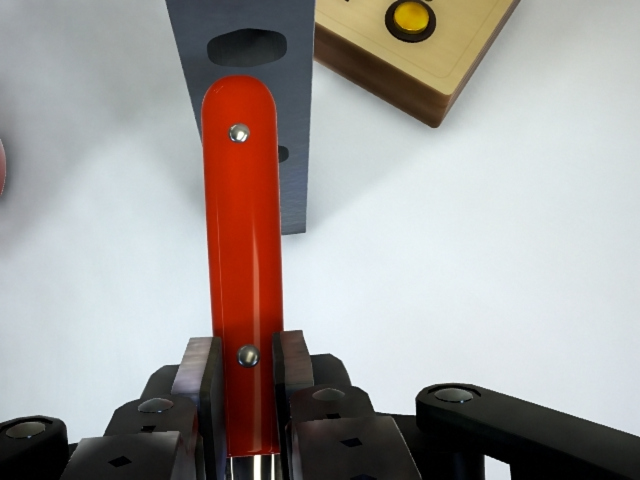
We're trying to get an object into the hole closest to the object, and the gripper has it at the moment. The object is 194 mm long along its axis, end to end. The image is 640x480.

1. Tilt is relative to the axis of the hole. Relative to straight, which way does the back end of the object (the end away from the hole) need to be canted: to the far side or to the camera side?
Camera side

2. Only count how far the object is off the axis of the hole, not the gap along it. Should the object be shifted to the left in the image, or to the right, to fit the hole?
It should be shifted to the right.

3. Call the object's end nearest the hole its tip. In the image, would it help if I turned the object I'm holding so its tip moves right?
No

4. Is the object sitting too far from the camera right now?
No
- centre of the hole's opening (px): (247, 48)
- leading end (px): (237, 77)
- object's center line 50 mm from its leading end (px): (246, 280)
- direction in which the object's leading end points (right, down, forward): [-0.07, -0.96, 0.28]
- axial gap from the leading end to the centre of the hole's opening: 12.0 mm
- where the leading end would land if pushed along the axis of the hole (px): (232, 35)
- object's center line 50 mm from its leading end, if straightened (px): (259, 275)
